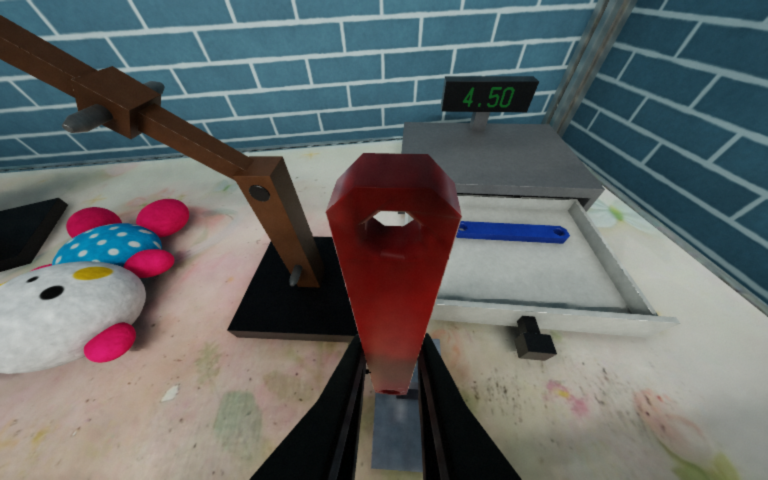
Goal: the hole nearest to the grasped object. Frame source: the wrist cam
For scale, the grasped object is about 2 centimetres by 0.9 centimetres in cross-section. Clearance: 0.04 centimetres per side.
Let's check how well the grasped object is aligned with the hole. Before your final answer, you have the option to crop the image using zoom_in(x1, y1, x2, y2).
zoom_in(320, 290, 460, 430)
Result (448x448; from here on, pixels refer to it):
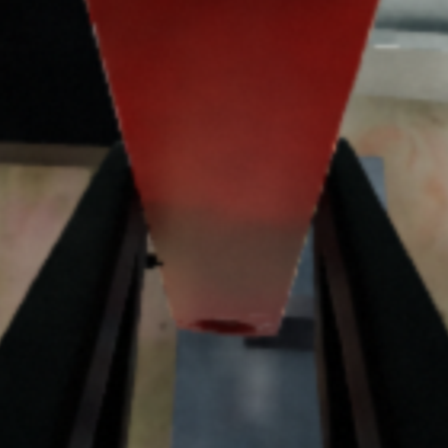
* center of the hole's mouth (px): [294, 322]
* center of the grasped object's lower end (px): [226, 309]
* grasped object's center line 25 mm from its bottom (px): [226, 281]
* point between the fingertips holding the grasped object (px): [227, 172]
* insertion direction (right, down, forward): [0.02, 0.66, 0.75]
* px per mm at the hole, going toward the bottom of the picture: 5.6
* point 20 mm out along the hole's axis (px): [300, 303]
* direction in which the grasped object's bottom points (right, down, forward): [0.02, 0.67, 0.75]
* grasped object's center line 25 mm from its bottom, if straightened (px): [226, 282]
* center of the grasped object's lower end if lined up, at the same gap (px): [296, 314]
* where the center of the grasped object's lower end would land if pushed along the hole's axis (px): [226, 316]
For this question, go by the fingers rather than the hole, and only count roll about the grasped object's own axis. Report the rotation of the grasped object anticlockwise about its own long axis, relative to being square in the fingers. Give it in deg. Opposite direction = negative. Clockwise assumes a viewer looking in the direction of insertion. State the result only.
-1
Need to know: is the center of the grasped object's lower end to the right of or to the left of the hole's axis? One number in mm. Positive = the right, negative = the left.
-14
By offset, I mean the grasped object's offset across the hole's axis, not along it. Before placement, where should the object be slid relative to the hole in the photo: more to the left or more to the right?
It should be slid more to the right.
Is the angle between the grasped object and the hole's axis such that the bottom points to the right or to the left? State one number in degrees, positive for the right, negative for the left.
0
